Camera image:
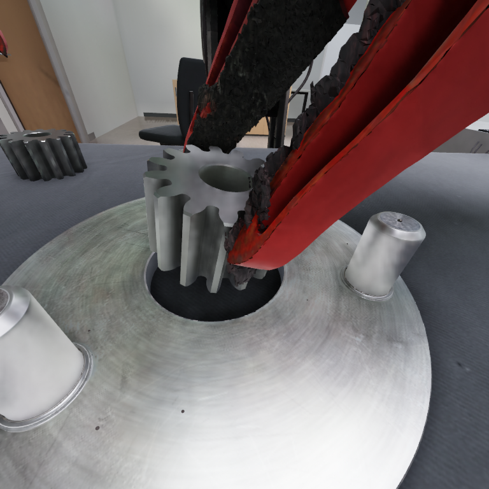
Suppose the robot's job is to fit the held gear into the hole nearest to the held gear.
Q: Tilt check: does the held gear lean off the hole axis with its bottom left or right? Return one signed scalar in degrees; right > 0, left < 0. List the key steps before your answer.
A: Bottom at [215, 242]
20 mm back along its center line: [224, 193]
If it were straight, that would be at [212, 188]
The difference has a component of 11.3 px right
At about 3.42 px/mm, that's 11.3 / 3.42 = 3.3 mm
Its upper end leans asin(3.3 / 20) = 9° that way, so its bottom points left
Answer: -9
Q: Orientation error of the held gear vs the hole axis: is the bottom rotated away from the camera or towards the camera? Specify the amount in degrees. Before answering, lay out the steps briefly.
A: Bottom at [215, 242]
20 mm back along its center line: [224, 193]
If it were straight, that would be at [212, 188]
The difference has a component of 3.3 px towards the camera
At about 1.43 px/mm, that's 3.3 / 1.43 = 2.3 mm
Its upper end leans asin(2.3 / 20) = 7° that way, so its bottom points away from the camera
Answer: away, 7 deg
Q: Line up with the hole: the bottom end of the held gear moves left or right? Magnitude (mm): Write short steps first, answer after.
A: Bottom at [215, 242], hole at [217, 261]
Gap along the axis ≈ 9.2 mm
Pushed straight in, it lands at [215, 261]
Its miss has a component of 1.2 px left
Scale that way ≈ 2.66 px/mm
Offset = 1.2 / 2.66 = 0.5 mm
Answer: right, 0.5 mm
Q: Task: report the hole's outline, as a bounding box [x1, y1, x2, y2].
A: [145, 225, 283, 319]
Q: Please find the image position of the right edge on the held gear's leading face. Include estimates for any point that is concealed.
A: [271, 246]
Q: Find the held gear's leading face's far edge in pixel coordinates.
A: [214, 207]
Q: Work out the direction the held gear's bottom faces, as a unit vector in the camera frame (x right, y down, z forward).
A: [-0.22, 0.71, 0.67]
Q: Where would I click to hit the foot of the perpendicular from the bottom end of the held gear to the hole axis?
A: [216, 241]
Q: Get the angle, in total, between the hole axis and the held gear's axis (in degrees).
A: 12 deg
